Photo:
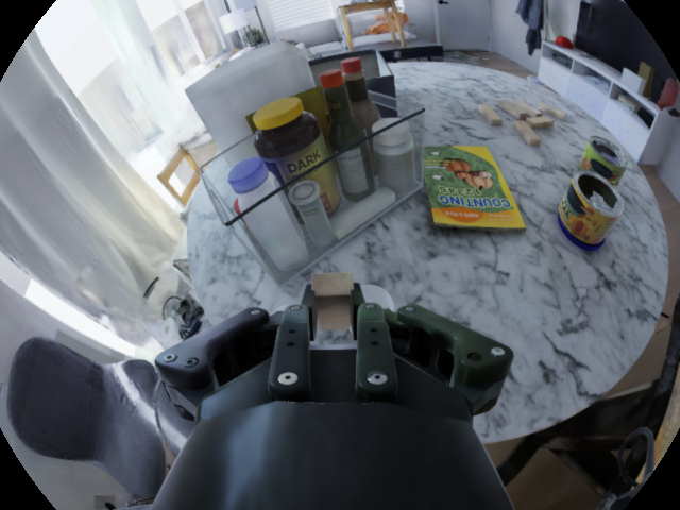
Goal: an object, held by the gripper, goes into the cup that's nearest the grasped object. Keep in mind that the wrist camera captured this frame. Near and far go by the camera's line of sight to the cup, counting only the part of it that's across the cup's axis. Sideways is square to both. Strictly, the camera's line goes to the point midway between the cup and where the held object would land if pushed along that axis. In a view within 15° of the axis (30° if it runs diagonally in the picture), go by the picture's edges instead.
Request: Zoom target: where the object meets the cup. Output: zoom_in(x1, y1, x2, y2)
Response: zoom_in(270, 240, 440, 410)
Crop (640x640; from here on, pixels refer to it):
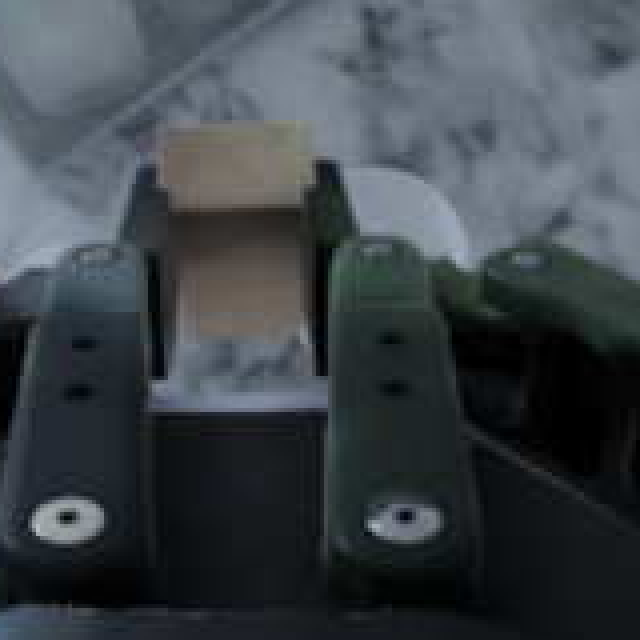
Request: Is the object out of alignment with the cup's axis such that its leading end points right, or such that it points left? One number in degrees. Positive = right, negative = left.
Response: -10
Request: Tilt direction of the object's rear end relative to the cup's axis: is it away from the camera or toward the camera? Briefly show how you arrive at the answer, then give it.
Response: If it were straight, the object would be seen about 24° from end-on
It's seen about 17° from end-on
Its rear end leans 24 - 17 = 7° toward the camera, so its leading end points away from the camera
Answer: Toward
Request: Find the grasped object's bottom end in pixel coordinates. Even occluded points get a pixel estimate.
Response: (245, 307)
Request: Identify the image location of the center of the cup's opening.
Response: (366, 255)
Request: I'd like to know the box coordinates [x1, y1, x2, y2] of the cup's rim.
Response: [272, 171, 461, 346]
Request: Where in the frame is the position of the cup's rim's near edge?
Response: (408, 335)
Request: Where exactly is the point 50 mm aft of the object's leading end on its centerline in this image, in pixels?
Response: (240, 226)
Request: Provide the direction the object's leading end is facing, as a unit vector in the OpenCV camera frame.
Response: [0.00, 0.52, 0.85]
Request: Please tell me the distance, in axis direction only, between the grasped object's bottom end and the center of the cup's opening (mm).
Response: 6.8 mm
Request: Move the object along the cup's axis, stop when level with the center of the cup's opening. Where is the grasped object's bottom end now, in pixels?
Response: (252, 317)
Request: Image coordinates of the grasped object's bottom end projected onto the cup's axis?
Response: (362, 244)
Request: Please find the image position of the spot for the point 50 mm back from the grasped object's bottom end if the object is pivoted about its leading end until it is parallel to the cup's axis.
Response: (183, 214)
